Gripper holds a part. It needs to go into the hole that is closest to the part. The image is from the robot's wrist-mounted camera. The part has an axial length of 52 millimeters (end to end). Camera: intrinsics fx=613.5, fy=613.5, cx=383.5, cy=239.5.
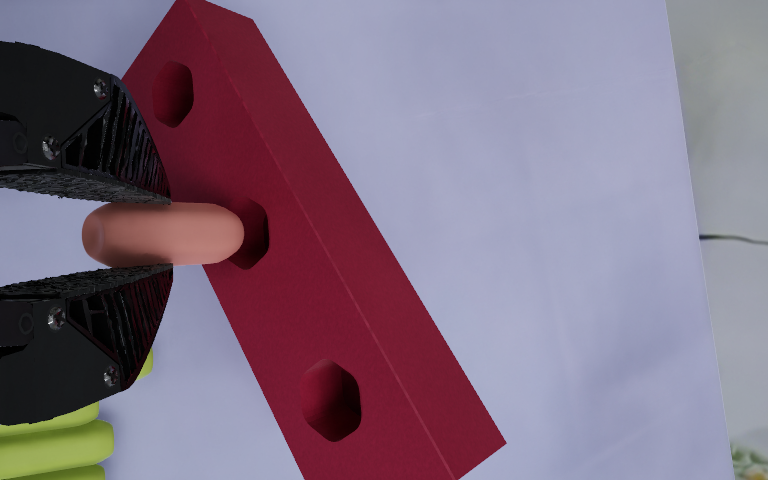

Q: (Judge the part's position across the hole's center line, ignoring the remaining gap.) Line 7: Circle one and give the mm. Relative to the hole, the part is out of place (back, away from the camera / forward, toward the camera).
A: Back, away from the camera, 3.9 mm
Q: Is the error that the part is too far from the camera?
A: Yes
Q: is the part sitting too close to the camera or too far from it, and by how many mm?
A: too far from the camera, 3.9 mm
